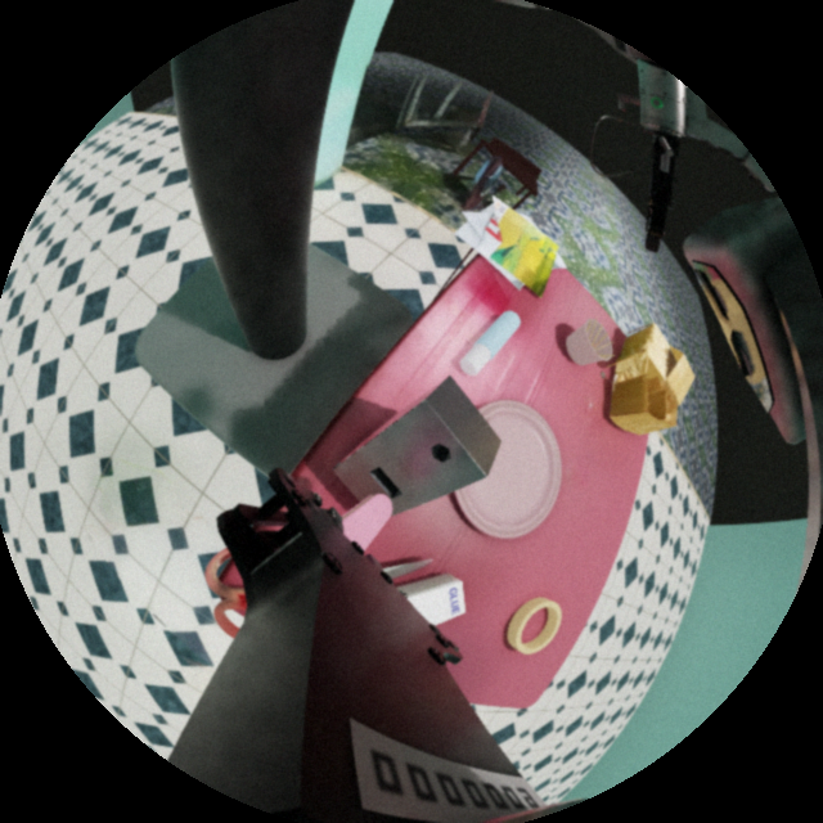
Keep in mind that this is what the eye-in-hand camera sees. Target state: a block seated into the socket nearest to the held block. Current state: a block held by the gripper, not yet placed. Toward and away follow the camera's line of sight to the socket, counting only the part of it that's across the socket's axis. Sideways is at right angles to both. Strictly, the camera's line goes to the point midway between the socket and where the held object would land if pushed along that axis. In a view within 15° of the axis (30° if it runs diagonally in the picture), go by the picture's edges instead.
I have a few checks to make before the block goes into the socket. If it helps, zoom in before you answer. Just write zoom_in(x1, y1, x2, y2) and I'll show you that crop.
zoom_in(310, 450, 440, 580)
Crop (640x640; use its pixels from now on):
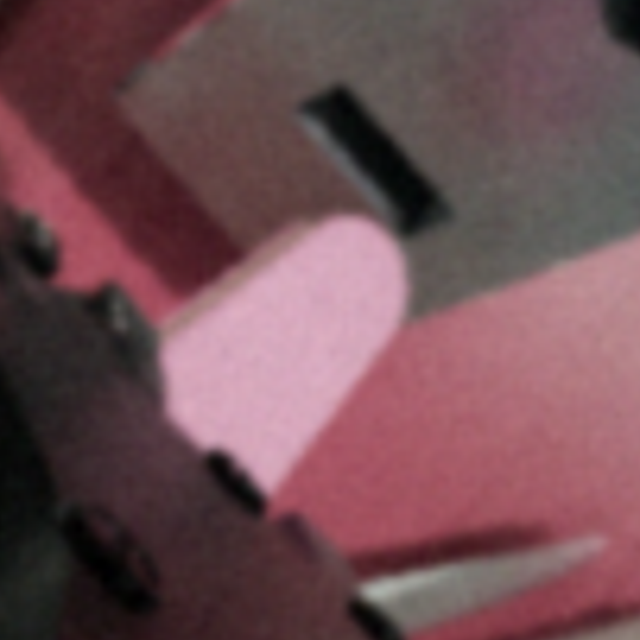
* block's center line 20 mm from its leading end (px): [277, 340]
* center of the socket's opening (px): [373, 163]
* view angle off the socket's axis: 51 degrees
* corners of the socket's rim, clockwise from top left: [290, 111], [341, 81], [458, 215], [404, 240]
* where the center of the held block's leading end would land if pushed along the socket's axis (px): [427, 179]

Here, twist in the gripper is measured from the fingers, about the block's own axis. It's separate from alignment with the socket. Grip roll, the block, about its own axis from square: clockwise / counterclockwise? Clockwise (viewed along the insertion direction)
clockwise

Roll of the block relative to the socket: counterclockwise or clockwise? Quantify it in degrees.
9 degrees clockwise
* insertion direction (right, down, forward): [0.44, -0.42, 0.79]
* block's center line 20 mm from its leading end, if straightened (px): [288, 351]

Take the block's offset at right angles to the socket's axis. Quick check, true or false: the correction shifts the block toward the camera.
False

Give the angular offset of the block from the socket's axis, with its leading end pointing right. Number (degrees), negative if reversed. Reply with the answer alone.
+5

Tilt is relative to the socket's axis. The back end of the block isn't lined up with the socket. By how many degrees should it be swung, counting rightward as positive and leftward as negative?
+5°
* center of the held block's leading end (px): [372, 247]
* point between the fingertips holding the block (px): [168, 466]
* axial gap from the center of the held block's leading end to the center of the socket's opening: 0.0146 m
